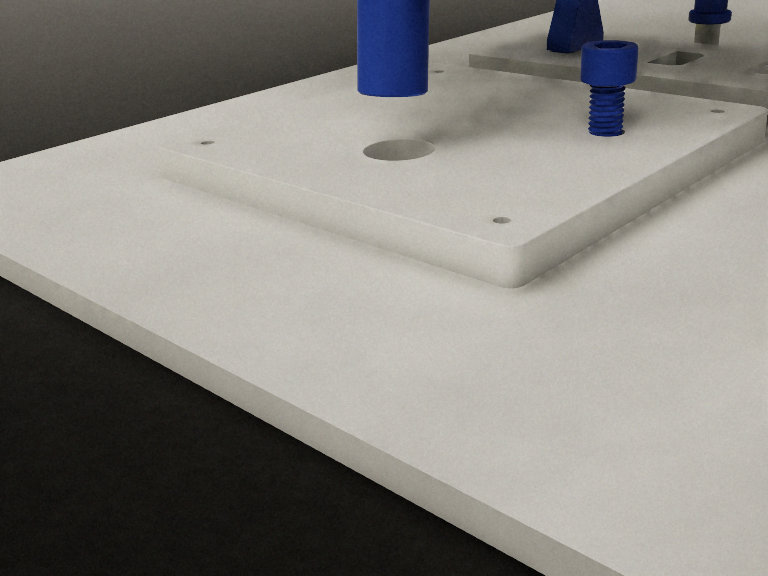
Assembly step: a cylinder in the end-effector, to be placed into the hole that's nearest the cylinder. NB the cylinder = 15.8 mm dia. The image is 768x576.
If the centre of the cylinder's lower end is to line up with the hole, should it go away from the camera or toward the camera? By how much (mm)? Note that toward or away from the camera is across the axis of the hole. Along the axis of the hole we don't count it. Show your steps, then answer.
Lower end at (392, 92), hole at (399, 149)
Gap along the axis ≈ 13.8 mm
Pushed straight in, it lands at (395, 151)
Its miss has a component of 2.6 px toward the camera
Scale that way ≈ 1.28 px/mm
Offset = 2.6 / 1.28 = 2.0 mm
So: away, 2.0 mm

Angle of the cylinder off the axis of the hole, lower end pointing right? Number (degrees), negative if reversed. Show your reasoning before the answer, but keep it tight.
Lower end at (392, 92)
10 mm back along its center line: (392, 46)
If it were straight, that would be at (390, 47)
The difference has a component of 2.6 px right
At about 4.54 px/mm, that's 2.6 / 4.54 = 0.6 mm
Its upper end leans asin(0.6 / 10) = 3° that way, so its lower end points left
So: -3

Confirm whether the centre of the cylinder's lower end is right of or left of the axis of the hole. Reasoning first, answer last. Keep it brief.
Lower end at (392, 92), hole at (399, 149)
Gap along the axis ≈ 13.8 mm
Pushed straight in, it lands at (395, 151)
Its miss has a component of 3.7 px left
Scale that way ≈ 4.31 px/mm
Offset = 3.7 / 4.31 = 0.9 mm
So: left

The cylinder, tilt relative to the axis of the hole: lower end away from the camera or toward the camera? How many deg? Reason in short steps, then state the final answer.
If it were straight, the cylinder would be seen about 76° from end-on
It's seen about 83° from end-on
Its upper end leans 83 - 76 = 7° away from the camera, so its lower end points toward the camera
So: toward, 7°
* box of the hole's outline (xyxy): [363, 138, 434, 160]
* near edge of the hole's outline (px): (399, 160)
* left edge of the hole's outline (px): (363, 151)
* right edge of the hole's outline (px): (435, 147)
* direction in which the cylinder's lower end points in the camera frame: [-0.01, 0.94, 0.34]
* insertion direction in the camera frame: [0.05, 0.90, 0.43]
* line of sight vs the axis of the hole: 73°
